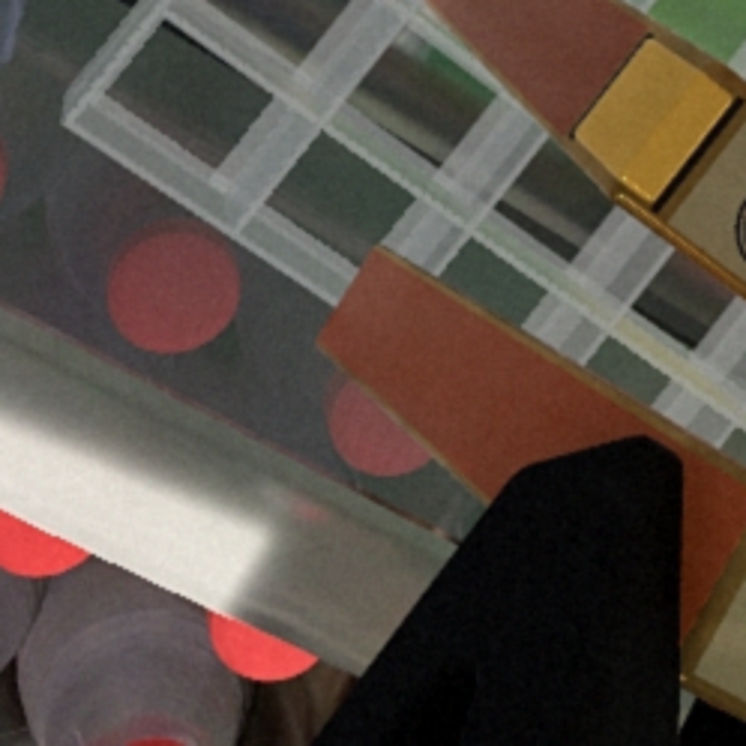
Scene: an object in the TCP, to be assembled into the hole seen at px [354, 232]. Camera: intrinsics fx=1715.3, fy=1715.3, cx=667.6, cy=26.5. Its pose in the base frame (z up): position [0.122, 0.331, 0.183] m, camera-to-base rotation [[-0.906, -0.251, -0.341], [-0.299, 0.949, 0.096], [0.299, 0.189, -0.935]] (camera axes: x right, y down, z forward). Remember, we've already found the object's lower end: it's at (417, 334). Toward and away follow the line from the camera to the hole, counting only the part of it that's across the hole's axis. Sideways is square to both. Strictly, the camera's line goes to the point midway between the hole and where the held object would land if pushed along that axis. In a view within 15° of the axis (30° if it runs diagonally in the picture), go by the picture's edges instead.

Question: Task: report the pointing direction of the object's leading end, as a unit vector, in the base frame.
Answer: [0.08, 0.17, -0.98]

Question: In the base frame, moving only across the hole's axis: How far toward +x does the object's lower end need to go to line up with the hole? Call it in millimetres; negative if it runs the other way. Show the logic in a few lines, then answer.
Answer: Move to the right ≈ -1.6 mm, along [-0.78, -0.62, 0.00]
Move further from the camera ≈ -8.3 mm, along [-0.62, 0.78, 0.00]
x: -1.6 × -0.78 + -8.3 × -0.62 = 6.4 mm
Answer: 6.4

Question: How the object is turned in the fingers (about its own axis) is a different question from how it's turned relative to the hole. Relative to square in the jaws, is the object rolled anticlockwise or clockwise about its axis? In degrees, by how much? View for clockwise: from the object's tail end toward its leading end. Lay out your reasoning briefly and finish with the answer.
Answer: Across its leading end, its midline runs from (386, 385) to (448, 284)
Square in the fingers, that would run from (385, 385) to (449, 284)
So it's rolled about 1° anticlockwise
Answer: 1° anticlockwise

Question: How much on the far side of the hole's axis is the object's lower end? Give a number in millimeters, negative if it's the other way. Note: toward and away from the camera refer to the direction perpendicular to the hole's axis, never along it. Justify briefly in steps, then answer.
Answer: Leading end at (417, 334), hole at (354, 232)
Gap along the axis ≈ 11.3 mm
Pushed straight in, it lands at (399, 295)
Its miss has a component of 76.0 px further from the camera
Scale that way ≈ 9.19 px/mm
Offset = 76.0 / 9.19 = 8.3 mm
Answer: 8.3

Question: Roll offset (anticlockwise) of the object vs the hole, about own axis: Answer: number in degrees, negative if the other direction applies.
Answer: 3

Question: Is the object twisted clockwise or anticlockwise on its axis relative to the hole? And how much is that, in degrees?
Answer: 3° anticlockwise

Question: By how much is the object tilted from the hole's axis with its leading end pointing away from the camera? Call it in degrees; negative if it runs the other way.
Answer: 5

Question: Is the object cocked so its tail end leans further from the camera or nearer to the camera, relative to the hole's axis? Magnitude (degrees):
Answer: 5° nearer

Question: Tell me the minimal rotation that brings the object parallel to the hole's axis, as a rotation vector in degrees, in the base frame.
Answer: [-10, 5, 0]

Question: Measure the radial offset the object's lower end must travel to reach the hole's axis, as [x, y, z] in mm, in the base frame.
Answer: [6.4, -5.5, 0.0]

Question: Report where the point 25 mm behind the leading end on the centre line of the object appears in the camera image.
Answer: (502, 397)

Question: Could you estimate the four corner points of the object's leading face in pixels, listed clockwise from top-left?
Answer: (375, 240), (519, 326), (459, 426), (310, 343)

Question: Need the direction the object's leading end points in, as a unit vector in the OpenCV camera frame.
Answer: [-0.42, -0.05, 0.91]

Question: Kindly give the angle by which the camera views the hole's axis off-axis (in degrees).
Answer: 19

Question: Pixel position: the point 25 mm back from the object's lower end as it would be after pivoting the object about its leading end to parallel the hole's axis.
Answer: (466, 441)
